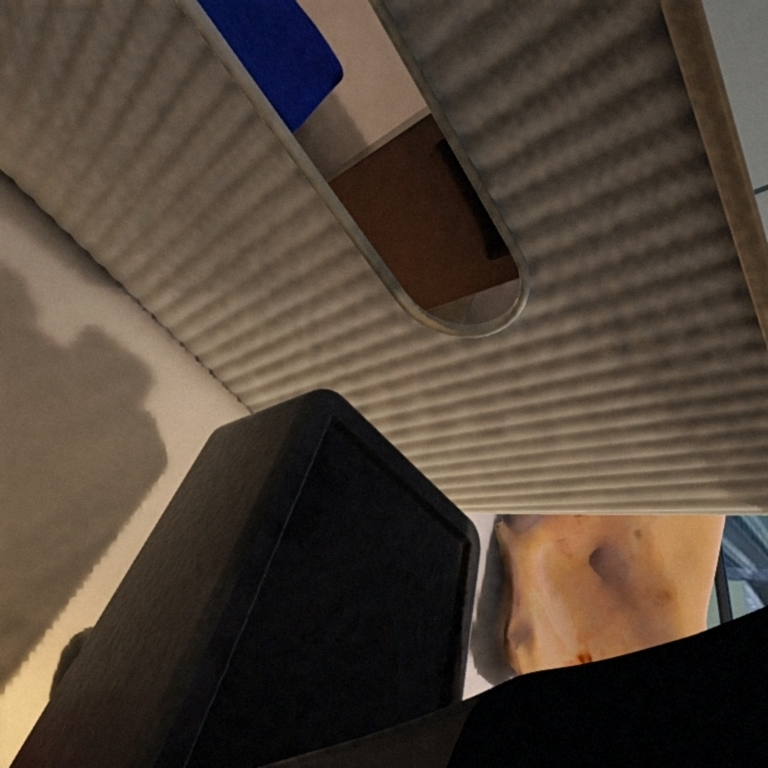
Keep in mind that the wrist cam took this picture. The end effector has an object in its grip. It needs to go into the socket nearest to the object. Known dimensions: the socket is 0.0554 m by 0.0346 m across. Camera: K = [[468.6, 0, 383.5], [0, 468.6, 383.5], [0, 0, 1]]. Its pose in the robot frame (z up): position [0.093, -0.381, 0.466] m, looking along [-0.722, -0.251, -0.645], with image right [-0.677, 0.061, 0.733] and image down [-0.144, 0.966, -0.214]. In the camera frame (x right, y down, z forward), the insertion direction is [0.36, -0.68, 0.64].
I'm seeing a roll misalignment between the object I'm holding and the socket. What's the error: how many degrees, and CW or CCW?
2° CCW

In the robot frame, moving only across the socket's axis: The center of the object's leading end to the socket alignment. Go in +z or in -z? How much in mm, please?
-z, 5.9 mm

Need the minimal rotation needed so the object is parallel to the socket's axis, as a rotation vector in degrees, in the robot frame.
[-3, 3, -6]

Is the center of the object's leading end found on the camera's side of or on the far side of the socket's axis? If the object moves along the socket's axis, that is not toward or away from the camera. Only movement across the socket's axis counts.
Camera's side

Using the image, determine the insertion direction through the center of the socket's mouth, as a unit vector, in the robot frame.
[-0.61, -0.80, 0.00]

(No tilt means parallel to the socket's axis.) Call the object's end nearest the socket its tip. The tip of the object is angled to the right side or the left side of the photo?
It is angled to the left side.
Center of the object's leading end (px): (358, 473)
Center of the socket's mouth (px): (495, 191)
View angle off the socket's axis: 25 deg
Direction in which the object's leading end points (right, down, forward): [0.25, -0.73, 0.64]
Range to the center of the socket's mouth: 21.1 cm
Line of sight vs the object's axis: 62 deg
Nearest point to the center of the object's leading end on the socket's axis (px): (348, 486)
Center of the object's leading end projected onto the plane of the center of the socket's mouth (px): (505, 176)
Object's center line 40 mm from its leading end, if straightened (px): (247, 699)
